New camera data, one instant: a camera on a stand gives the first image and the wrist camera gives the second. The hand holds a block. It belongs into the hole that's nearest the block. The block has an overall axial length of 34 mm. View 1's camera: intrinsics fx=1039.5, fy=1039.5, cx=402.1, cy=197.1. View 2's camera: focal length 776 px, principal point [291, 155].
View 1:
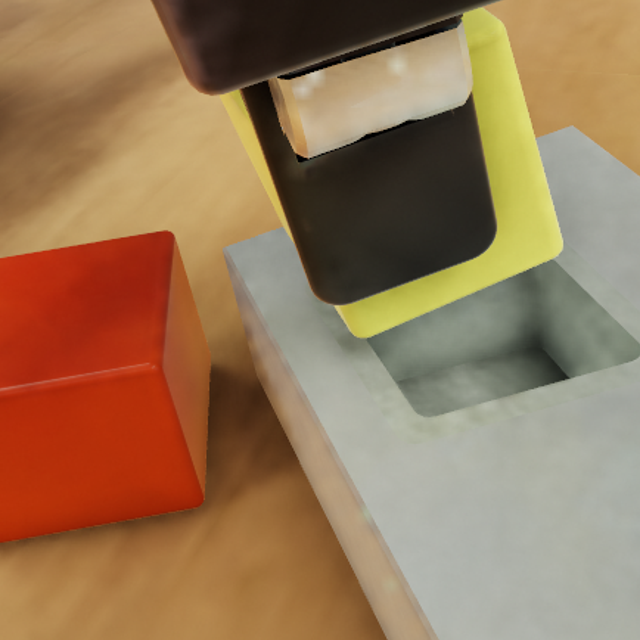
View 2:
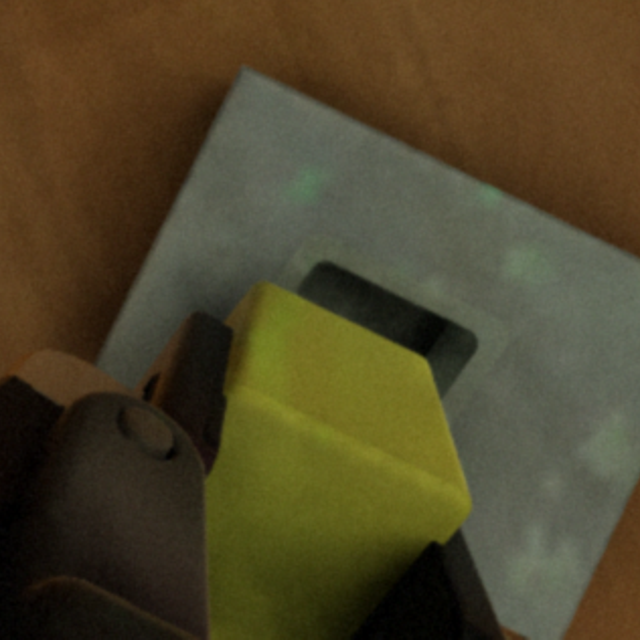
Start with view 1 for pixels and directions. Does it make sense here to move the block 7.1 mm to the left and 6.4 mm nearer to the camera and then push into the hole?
Not yet. That move goes the wrong way. Tilt the block's tail end 9.4° to the right and 5.9° further from the camera, pivoting on its leading end. Move the block 7.1 mm to the right and 6.4 mm nearer to the camera. Then slide it straight in.
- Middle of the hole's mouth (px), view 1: [480, 319]
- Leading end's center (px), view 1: [416, 240]
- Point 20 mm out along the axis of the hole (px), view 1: [466, 194]
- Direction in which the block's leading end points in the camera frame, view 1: [0.28, 0.74, 0.62]
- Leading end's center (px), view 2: [288, 389]
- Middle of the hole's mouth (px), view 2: [347, 373]
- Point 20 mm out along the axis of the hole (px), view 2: [360, 412]
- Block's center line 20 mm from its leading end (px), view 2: [281, 465]
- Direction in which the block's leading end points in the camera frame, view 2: [0.04, -0.17, 0.99]
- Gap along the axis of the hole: 9.4 mm
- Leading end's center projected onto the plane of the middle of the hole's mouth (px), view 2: [287, 373]
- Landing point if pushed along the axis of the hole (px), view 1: [424, 295]
